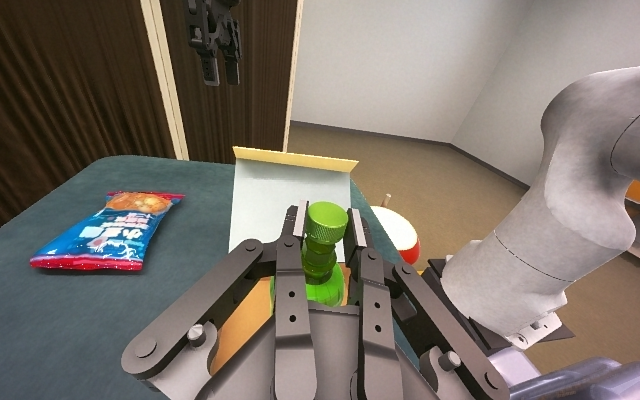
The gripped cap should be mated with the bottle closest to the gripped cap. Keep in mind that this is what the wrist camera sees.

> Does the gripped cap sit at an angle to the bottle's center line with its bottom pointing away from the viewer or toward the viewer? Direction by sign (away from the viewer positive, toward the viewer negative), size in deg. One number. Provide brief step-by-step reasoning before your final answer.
If it were straight, the gripped cap would be seen about 47° from end-on
It's seen about 49° from end-on
Its upper end leans 49 - 47 = 2° away from the viewer, so its bottom points toward the viewer
So: -2
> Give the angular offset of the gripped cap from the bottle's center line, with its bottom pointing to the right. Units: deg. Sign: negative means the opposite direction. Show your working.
Bottom at (323, 229)
10 mm back along its center line: (326, 219)
If it were straight, that would be at (326, 219)
The difference has a component of 0.2 px to the left
At about 1.4 px/mm, that's 0.2 / 1.4 = 0.1 mm
Its upper end leans asin(0.1 / 10) = 1° that way, so its bottom points to the right
So: 1
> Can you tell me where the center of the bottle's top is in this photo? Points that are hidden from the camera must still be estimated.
(320, 242)
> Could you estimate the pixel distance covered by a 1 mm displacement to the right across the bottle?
1.3
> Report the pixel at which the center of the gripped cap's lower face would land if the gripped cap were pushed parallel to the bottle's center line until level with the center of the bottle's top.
(320, 240)
